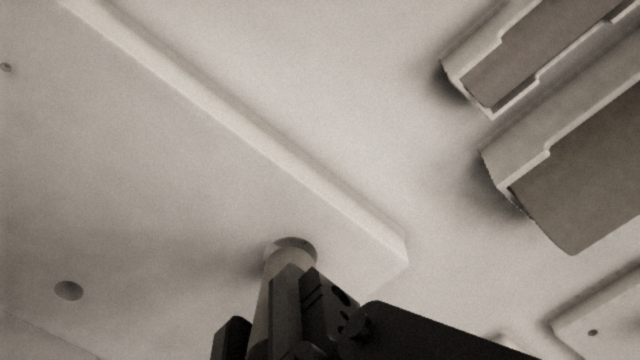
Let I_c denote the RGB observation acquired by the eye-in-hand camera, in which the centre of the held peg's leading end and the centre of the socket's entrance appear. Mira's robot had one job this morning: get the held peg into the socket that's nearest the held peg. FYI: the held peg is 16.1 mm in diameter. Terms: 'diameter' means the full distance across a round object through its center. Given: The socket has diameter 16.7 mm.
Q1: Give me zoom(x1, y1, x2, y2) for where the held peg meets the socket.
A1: zoom(230, 220, 330, 320)
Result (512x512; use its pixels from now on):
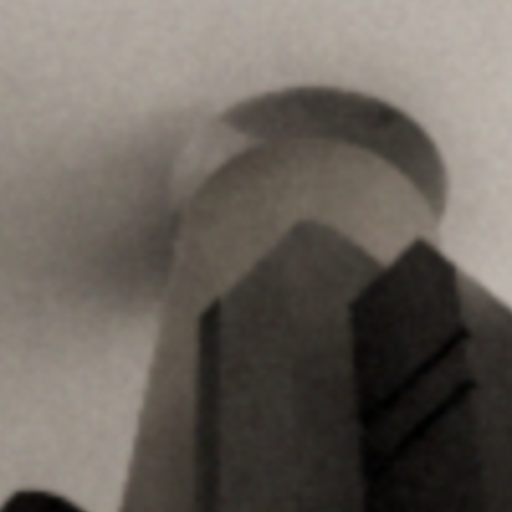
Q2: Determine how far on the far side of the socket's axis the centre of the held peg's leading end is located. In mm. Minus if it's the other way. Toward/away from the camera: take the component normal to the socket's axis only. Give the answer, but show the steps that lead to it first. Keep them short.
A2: Leading end at [309, 253], socket at [310, 192]
Gap along the axis ≈ 5.1 mm
Pushed straight in, it lands at [309, 196]
Its miss has a component of 3.9 px to the far side
Scale that way ≈ 11.96 px/mm
Offset = 3.9 / 11.96 = 0.3 mm
So: 0.3
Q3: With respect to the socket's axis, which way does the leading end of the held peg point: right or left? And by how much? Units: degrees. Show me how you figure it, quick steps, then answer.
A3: Leading end at [309, 253]
10 mm back along its center line: [299, 335]
If it were straight, that would be at [310, 374]
The difference has a component of 11.1 px left
At about 17.33 px/mm, that's 11.1 / 17.33 = 0.6 mm
Its tail end leans asin(0.6 / 10) = 3° that way, so its leading end points right
So: 3° right
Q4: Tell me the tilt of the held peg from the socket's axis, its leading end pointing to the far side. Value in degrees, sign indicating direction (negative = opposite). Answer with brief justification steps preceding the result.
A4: If it were straight, the held peg would be seen about 44° from end-on
It's seen about 28° from end-on
Its tail end leans 44 - 28 = 16° to the near side, so its leading end points to the far side
So: 16
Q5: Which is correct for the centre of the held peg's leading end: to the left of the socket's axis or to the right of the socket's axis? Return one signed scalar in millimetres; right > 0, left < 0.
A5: 0.0
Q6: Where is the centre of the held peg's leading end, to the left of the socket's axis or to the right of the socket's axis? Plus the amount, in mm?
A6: 0.0 mm
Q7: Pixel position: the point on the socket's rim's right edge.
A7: [446, 190]
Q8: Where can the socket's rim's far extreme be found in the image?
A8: [310, 291]
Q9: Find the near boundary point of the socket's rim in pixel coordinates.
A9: [309, 88]
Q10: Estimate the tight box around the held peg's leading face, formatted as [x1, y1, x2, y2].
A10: [177, 133, 442, 370]
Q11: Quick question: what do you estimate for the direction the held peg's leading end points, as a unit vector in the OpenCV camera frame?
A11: [0.02, -0.34, 0.94]
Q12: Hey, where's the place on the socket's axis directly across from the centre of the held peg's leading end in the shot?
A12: [310, 249]
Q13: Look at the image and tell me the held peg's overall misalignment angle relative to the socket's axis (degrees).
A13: 16
